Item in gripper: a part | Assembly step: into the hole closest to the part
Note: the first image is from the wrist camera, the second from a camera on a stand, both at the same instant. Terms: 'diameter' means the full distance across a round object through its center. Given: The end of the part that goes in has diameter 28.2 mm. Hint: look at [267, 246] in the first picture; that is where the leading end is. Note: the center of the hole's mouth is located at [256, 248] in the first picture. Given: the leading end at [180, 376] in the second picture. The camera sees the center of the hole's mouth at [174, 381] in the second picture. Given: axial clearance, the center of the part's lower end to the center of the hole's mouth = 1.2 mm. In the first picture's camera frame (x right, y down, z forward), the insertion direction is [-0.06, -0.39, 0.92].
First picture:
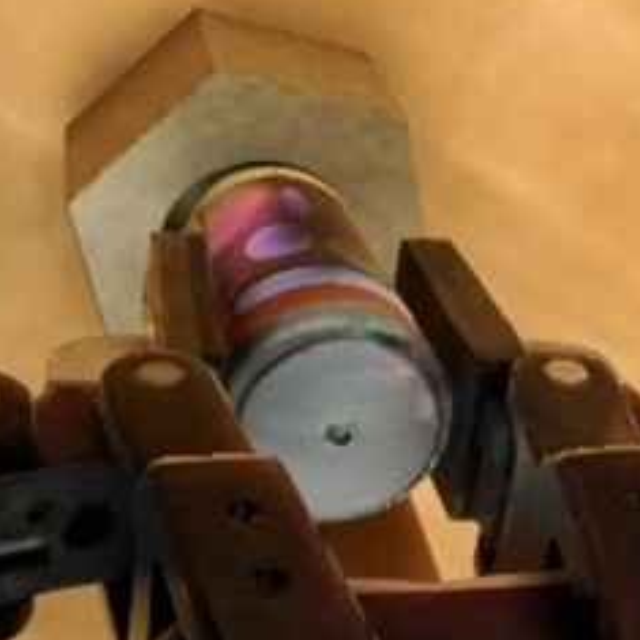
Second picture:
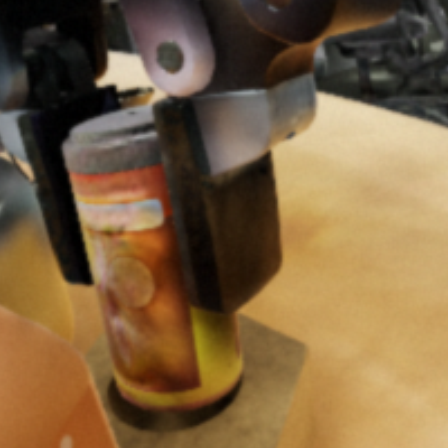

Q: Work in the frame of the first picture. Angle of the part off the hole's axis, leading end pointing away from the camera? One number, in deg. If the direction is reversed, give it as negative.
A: 7
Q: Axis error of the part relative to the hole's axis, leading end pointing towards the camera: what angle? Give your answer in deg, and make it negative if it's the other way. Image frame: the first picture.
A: -7
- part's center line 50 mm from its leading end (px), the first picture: [315, 411]
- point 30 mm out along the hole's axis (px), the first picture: [287, 357]
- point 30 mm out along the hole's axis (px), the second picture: [140, 264]
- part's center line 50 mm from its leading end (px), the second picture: [131, 149]
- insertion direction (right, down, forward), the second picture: [0.28, 0.81, 0.51]
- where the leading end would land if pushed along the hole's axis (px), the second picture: [181, 380]
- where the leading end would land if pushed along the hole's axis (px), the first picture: [266, 243]
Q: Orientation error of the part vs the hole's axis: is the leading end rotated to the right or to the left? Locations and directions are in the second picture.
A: left
